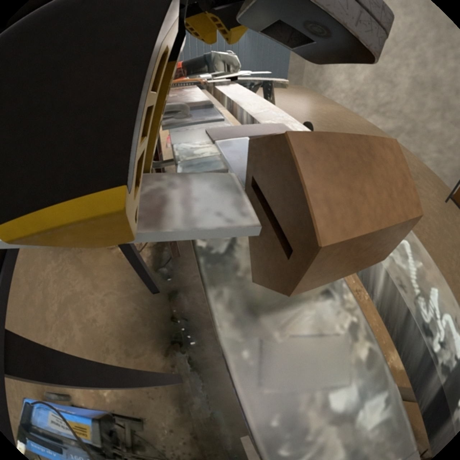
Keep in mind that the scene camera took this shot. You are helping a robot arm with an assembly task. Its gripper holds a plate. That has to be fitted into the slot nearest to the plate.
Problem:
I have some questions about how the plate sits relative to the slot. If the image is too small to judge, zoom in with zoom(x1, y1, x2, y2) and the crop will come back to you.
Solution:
zoom(160, 90, 390, 320)
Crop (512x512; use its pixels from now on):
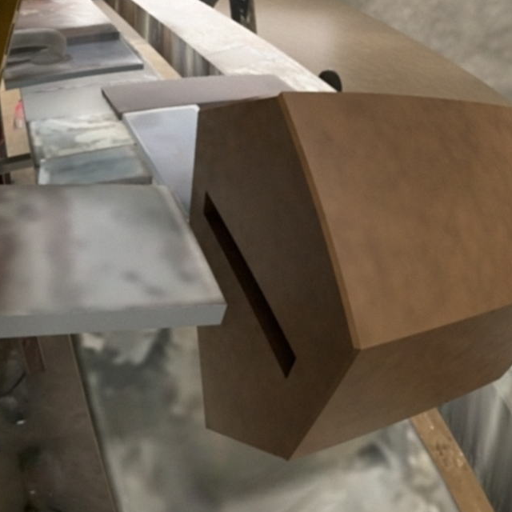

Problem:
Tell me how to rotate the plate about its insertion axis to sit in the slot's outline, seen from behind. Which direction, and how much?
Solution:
Clockwise, 6 degrees

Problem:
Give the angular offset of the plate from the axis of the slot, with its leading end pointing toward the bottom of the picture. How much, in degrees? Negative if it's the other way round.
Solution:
+8

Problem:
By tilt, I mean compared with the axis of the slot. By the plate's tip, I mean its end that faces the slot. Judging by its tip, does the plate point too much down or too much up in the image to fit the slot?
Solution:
down

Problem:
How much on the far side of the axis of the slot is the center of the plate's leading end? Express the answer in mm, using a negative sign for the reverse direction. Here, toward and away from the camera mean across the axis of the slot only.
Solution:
+11.6

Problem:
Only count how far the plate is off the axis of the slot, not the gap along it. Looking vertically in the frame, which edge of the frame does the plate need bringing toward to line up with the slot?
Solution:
The bottom edge

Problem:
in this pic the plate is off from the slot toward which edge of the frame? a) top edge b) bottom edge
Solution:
a

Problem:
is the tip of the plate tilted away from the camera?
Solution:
yes

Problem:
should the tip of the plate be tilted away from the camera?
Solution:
no
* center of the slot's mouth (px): (242, 272)
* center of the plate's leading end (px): (194, 244)
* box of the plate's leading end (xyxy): [166, 185, 232, 325]
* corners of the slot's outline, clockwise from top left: (205, 189), (296, 358), (286, 380), (203, 213)
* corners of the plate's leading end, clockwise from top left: (170, 185), (232, 303), (224, 325), (166, 203)
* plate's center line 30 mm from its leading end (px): (40, 247)
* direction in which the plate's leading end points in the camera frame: [0.96, -0.05, 0.27]
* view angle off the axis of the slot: 69°
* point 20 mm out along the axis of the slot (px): (132, 291)
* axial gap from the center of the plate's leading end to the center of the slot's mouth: 4.7 mm
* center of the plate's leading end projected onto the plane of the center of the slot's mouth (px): (216, 241)
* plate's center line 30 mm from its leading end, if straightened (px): (43, 270)
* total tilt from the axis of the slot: 10°
